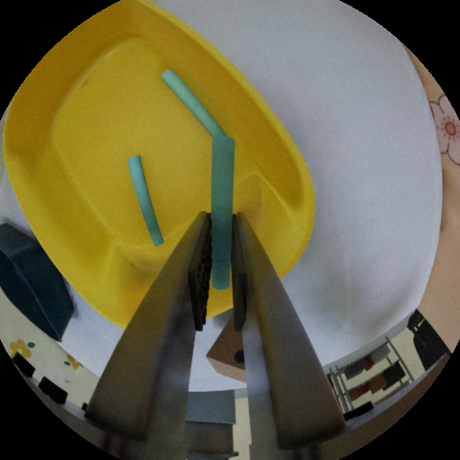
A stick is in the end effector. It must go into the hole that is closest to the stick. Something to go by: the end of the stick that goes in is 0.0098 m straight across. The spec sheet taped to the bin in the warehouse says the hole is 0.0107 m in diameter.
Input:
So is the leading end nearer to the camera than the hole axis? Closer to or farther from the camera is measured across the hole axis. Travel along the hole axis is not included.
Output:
No
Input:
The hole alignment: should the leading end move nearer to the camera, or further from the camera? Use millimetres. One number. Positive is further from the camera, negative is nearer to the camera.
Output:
-5
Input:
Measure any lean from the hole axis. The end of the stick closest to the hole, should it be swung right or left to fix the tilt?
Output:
It should be swung right.
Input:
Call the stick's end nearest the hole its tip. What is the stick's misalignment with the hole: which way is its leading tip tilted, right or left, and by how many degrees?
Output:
Left, 14.6 degrees
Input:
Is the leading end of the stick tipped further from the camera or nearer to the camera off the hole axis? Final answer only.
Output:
Nearer
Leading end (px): (220, 285)
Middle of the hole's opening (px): (242, 356)
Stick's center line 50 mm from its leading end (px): (222, 186)
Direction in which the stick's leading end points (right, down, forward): [-0.02, 0.98, 0.18]
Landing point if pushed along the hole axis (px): (241, 351)
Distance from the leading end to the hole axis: 5 mm
